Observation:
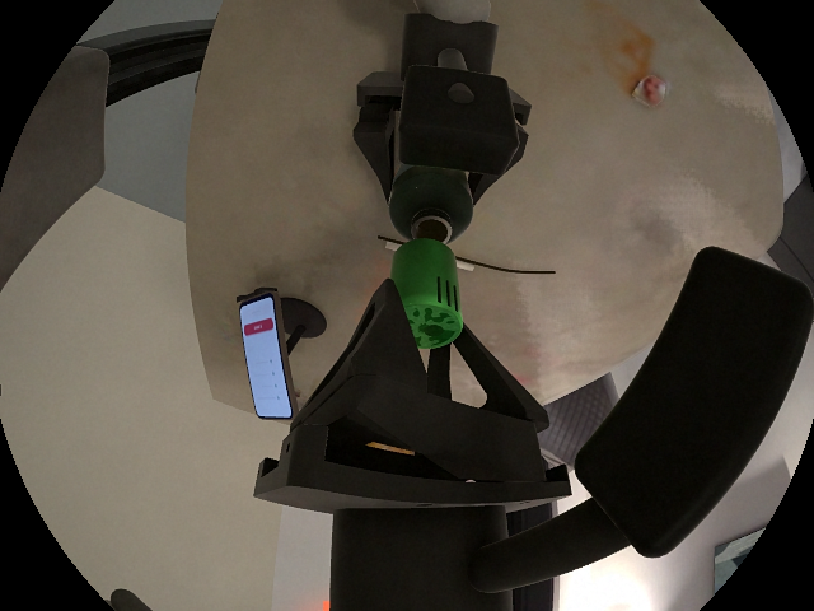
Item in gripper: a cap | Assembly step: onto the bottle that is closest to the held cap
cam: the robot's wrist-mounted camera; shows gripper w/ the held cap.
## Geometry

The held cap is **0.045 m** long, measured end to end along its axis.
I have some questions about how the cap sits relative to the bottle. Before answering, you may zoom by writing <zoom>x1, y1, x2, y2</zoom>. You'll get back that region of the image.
<zoom>330, 150, 520, 340</zoom>
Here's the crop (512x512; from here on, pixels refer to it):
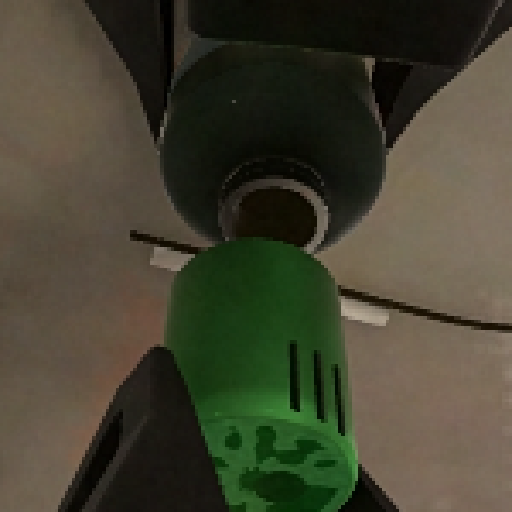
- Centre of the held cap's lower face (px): (254, 307)
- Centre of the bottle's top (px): (274, 225)
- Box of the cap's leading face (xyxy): [167, 236, 340, 368]
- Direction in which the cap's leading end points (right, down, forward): [0.05, -0.76, 0.65]
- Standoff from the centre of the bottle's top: 27.6 mm
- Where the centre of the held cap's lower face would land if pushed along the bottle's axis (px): (255, 230)
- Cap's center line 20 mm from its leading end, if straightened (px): (252, 376)
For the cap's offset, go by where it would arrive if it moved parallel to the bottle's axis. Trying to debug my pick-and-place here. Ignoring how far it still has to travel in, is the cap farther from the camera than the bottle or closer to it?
Farther
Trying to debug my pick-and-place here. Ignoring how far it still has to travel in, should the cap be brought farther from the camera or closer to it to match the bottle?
Closer
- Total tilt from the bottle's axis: 1 degree
